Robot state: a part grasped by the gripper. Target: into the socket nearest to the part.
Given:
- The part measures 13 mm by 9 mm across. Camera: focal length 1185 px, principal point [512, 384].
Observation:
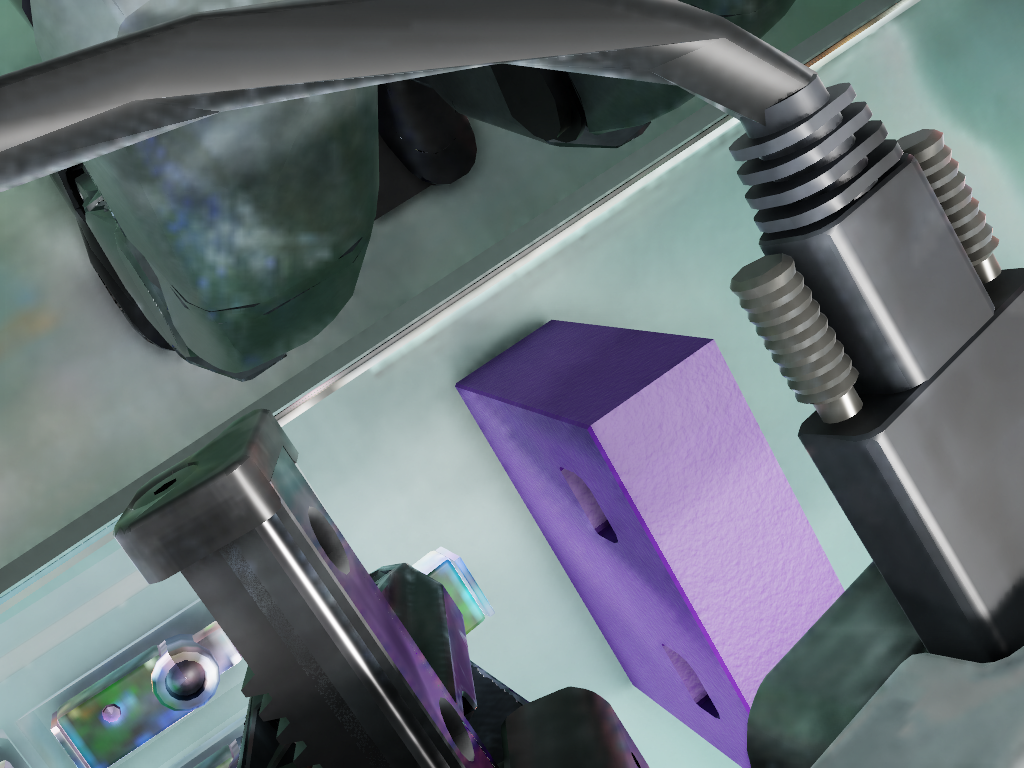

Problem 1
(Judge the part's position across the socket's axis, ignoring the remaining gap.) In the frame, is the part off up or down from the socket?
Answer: up
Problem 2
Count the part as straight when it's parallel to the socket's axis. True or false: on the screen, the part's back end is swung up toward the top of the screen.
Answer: False
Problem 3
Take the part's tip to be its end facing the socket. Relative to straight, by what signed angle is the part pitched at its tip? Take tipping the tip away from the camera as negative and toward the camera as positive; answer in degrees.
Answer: -4°
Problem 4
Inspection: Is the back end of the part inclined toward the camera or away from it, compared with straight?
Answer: The back end is inclined 4° toward the camera.
